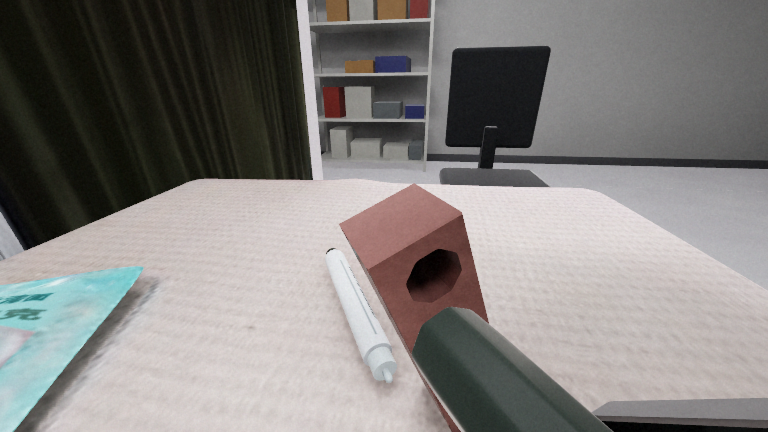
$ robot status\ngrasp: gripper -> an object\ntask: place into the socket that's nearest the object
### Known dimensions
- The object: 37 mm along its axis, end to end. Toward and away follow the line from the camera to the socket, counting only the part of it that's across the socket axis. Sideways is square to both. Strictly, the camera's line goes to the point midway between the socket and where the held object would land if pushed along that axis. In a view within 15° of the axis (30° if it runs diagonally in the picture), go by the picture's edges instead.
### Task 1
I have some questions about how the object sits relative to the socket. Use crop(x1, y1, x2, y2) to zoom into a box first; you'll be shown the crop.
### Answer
crop(240, 152, 520, 432)
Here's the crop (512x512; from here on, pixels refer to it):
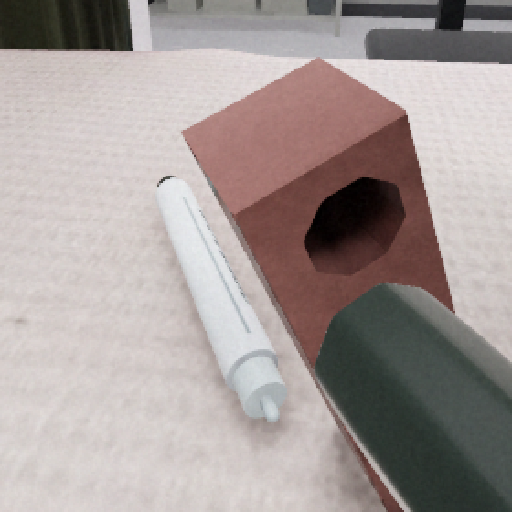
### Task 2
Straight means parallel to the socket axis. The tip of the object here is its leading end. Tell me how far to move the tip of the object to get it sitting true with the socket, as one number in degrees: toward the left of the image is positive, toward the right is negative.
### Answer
-5°
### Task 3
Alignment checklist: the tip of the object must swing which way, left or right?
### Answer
right
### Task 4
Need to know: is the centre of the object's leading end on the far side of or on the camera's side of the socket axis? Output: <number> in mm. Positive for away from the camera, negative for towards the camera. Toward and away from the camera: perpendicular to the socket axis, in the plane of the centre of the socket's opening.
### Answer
-5
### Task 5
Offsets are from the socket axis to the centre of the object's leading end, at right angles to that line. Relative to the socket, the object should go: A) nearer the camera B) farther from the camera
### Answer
B
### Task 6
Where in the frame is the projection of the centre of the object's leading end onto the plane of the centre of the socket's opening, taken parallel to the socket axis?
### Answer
(299, 242)
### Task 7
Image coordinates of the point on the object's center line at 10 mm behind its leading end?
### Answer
(439, 414)
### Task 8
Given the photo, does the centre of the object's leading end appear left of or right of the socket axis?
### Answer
left
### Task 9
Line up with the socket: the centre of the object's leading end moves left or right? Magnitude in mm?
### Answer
8 mm right
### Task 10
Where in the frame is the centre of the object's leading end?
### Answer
(377, 346)
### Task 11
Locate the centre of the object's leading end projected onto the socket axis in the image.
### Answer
(446, 322)
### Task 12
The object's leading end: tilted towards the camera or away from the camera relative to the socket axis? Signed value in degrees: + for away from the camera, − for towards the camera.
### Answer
8
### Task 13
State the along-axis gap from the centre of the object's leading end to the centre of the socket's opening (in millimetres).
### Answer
19
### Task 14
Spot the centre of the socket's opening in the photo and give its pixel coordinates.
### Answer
(356, 228)
